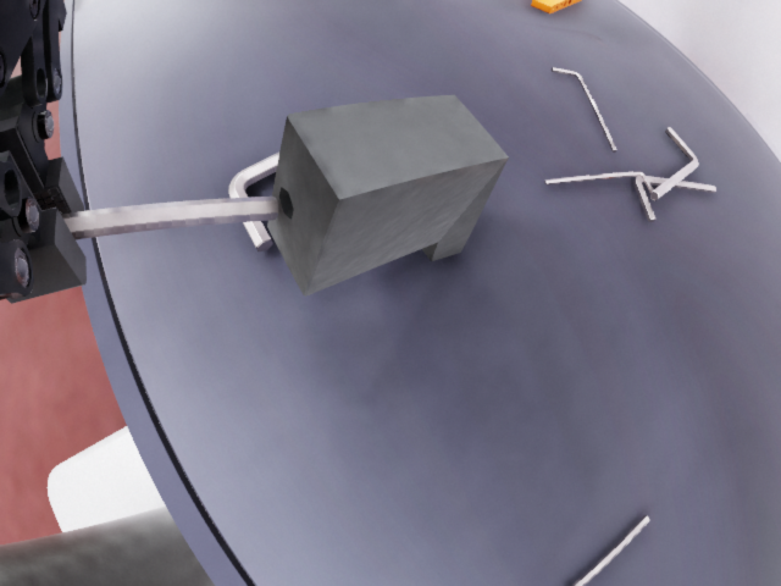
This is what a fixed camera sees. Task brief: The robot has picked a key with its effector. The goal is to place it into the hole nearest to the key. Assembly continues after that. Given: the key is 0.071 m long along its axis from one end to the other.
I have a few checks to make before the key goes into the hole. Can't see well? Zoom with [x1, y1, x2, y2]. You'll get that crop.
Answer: [100, 110, 310, 320]
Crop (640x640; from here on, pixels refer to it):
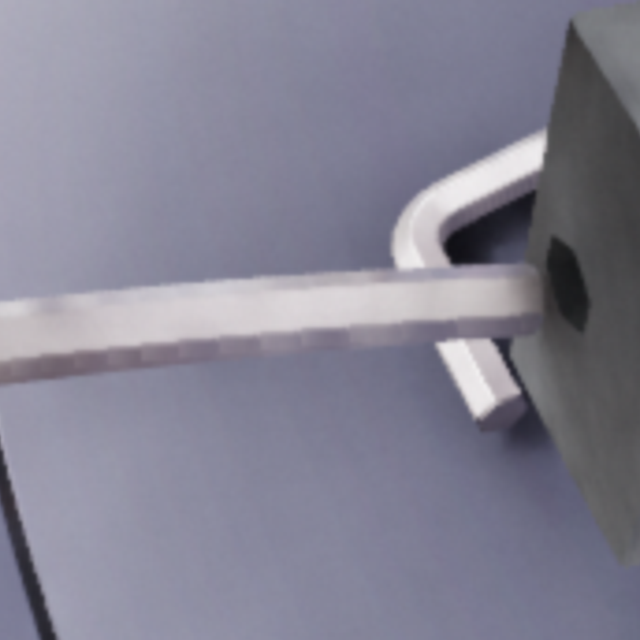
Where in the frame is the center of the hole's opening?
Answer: (567,284)
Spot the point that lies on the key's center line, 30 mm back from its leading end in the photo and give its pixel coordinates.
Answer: (120,330)
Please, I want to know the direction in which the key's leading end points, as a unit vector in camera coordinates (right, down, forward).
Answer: [0.81, -0.13, 0.57]
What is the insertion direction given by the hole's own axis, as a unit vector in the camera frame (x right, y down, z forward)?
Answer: [0.79, -0.36, 0.50]
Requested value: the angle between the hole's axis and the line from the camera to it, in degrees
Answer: 70°
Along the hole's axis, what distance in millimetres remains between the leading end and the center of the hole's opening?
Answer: 0.8 mm
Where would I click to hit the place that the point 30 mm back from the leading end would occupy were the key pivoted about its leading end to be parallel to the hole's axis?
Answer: (140,437)
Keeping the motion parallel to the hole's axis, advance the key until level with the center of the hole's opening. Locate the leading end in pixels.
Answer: (545,296)
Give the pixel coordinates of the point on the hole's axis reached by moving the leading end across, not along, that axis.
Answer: (557,287)
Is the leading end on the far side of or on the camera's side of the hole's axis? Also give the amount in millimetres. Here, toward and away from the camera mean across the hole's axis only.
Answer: Far side, 5.1 mm
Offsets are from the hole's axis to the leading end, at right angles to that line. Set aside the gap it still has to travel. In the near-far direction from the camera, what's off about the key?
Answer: It's too far from the camera.
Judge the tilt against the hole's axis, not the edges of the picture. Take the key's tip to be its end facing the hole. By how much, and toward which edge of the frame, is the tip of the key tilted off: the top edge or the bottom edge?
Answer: 14° toward the bottom edge
